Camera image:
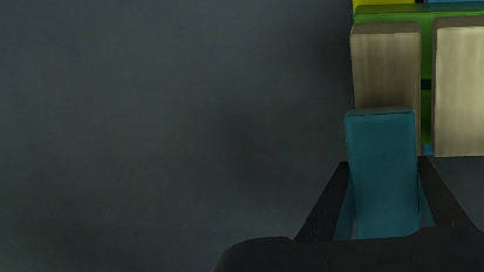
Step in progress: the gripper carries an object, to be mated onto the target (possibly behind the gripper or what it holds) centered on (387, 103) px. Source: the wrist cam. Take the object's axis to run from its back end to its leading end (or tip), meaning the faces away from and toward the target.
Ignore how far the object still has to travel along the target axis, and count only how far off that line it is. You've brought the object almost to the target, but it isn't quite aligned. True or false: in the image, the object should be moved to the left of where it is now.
False
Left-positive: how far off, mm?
0.7 mm
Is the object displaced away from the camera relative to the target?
Yes
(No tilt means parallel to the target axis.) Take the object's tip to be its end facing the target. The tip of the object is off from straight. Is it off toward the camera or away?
away
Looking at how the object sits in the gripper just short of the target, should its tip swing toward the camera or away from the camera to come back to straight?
Its tip should swing 15.6° toward the camera.
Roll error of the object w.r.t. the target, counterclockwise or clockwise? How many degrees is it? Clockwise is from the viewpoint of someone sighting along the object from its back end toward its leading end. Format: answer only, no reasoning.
Counterclockwise, 1.8°
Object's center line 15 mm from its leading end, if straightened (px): [384, 193]
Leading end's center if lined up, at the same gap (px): [387, 114]
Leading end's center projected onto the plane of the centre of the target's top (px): [385, 160]
